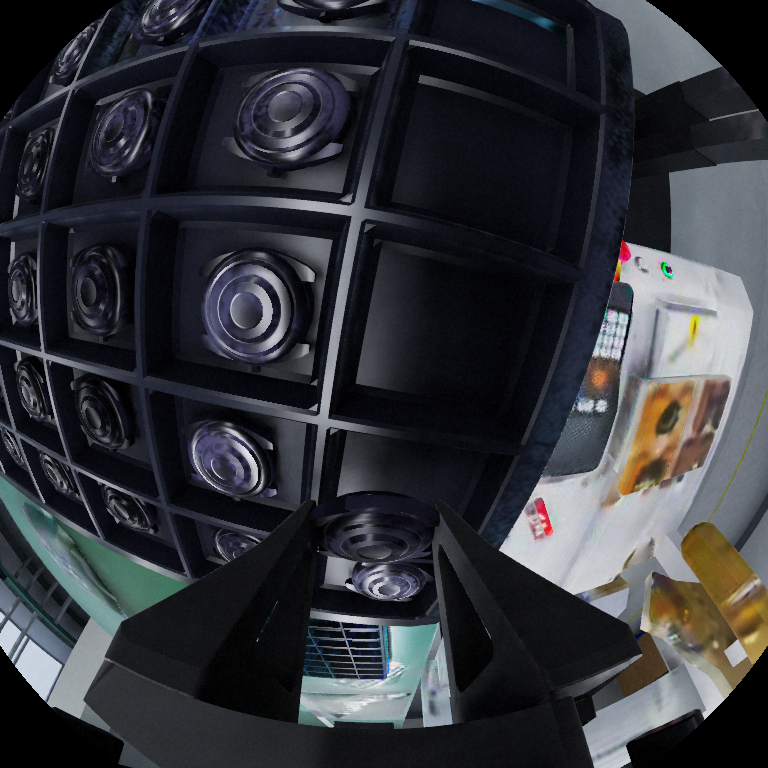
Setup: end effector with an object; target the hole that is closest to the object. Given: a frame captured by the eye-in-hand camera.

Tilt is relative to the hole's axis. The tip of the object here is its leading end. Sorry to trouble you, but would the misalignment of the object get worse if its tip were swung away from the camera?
No

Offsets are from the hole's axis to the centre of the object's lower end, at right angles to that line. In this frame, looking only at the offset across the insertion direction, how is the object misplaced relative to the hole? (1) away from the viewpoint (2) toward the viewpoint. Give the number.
2

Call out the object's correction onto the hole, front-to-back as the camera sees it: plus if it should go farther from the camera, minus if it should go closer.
+4.7 mm

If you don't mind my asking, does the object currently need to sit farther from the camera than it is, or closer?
farther

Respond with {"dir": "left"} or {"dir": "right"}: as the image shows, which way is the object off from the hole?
{"dir": "left"}
